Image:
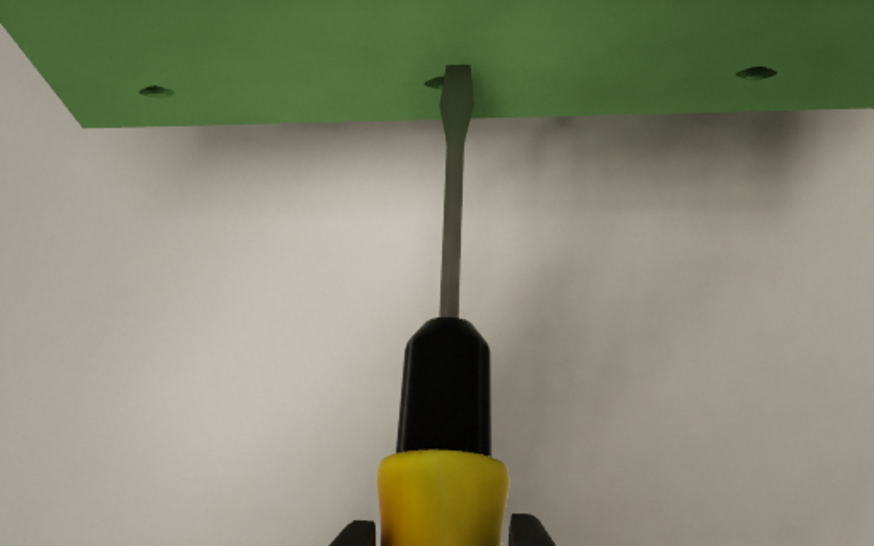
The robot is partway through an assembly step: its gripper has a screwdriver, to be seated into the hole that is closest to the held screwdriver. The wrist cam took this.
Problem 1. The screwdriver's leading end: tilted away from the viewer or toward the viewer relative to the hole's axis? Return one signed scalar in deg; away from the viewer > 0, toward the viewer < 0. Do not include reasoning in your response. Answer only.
-1

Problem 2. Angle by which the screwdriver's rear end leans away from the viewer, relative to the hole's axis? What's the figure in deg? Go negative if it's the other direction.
1

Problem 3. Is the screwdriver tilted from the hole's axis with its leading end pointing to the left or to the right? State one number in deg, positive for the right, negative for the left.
-1

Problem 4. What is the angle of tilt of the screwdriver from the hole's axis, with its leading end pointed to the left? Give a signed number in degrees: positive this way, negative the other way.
1

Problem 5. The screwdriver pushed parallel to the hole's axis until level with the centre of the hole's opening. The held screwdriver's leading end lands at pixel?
(458, 56)

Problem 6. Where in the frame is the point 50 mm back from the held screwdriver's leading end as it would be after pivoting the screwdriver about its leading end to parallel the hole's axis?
(440, 350)

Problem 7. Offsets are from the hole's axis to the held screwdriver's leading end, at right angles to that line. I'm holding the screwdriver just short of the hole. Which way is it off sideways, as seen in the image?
Right.

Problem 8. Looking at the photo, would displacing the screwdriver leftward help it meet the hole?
Yes

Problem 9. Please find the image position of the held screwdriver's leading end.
(458, 65)

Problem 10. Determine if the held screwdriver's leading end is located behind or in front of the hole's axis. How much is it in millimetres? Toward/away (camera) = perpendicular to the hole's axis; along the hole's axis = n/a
In front, 7.3 mm

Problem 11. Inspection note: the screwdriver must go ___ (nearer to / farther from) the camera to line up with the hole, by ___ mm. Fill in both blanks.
Farther from, 7.3 mm

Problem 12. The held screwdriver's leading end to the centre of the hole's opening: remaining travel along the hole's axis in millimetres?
1.9 mm

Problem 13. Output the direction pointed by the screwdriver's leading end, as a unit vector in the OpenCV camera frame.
[0.04, -0.90, 0.43]

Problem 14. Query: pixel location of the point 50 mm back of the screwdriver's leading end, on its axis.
(447, 353)

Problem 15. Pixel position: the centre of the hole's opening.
(443, 83)
